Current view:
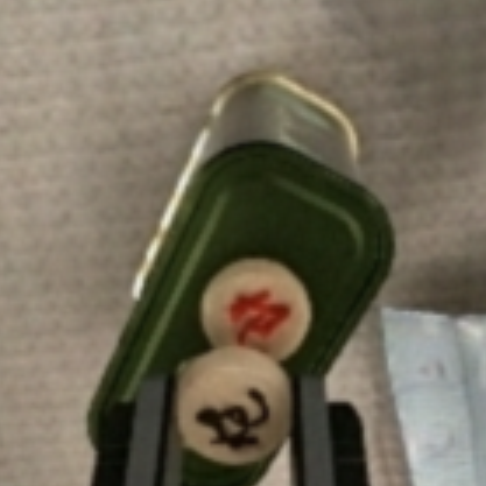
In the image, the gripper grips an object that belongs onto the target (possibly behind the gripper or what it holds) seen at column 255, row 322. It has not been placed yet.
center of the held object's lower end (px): (235, 393)
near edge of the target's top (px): (258, 273)
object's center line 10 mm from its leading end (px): (234, 418)
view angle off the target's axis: 25 degrees
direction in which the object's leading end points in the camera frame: [-0.04, -0.55, 0.83]
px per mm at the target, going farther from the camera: 4.1
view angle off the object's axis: 30 degrees
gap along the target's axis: 1.77 cm
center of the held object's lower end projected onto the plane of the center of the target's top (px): (238, 355)
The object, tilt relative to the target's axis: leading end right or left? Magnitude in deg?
0 degrees
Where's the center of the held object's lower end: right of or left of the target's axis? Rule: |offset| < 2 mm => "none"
left
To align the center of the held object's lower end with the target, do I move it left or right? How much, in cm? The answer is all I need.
right, 0.35 cm
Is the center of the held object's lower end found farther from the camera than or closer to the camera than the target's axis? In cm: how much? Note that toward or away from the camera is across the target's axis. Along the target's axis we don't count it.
farther, 0.85 cm
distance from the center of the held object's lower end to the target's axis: 0.92 cm
